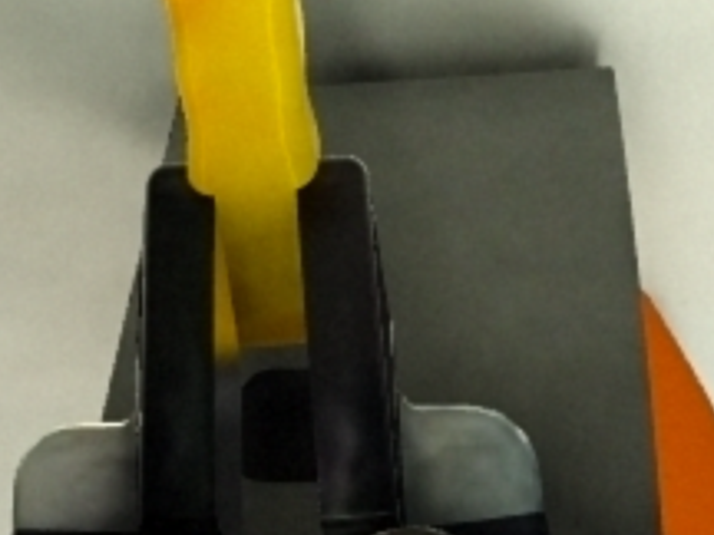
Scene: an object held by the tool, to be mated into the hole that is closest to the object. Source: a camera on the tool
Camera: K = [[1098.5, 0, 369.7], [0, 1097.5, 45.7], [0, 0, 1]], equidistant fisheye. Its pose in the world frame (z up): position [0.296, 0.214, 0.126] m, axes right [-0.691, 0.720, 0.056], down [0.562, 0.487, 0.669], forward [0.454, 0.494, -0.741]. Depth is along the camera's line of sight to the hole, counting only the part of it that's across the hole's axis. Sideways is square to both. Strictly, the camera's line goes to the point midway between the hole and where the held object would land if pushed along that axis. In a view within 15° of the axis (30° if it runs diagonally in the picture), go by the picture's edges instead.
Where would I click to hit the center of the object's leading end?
(276,318)

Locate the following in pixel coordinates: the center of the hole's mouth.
(299,423)

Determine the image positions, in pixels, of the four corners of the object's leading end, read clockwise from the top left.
(230,288), (323,283), (325,350), (226,355)

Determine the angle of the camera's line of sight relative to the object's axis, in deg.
46°

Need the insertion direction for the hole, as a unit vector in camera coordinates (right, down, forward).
[0.15, 0.73, 0.67]

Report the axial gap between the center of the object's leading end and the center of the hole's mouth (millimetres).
16.3 mm

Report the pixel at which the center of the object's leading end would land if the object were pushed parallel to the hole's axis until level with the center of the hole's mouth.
(305,389)

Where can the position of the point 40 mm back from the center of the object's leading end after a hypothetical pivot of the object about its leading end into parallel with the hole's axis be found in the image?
(177,62)

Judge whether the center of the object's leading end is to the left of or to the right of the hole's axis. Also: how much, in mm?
Right, 2.3 mm

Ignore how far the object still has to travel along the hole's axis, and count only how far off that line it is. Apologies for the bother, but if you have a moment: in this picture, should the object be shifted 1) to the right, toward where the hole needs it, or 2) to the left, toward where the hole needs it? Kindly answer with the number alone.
2

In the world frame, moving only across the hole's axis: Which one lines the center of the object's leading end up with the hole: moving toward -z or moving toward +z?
+z

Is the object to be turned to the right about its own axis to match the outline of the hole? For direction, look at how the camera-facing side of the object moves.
No

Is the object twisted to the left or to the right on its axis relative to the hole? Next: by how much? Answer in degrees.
Right, 8°

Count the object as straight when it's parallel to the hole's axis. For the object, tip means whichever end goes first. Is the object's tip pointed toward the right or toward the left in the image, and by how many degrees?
Toward the left, 10°

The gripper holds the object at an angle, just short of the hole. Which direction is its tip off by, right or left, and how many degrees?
Left, 10 degrees

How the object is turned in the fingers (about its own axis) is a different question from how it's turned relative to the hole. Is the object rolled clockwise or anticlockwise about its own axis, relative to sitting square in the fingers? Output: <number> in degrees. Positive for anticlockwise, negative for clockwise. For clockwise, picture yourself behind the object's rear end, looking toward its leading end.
-1

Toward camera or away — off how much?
4.3 mm away from the camera.

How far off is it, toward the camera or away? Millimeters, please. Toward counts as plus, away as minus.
-4.3 mm

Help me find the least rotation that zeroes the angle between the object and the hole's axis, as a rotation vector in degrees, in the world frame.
[-10, 8, 7]

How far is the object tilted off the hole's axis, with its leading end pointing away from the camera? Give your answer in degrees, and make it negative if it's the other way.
-10

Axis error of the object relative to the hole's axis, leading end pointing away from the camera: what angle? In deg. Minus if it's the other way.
-10

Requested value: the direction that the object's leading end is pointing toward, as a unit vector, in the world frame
[0.68, 0.70, 0.21]

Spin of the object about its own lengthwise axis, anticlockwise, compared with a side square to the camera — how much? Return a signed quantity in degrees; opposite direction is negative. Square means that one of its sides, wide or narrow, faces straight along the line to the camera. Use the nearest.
-6
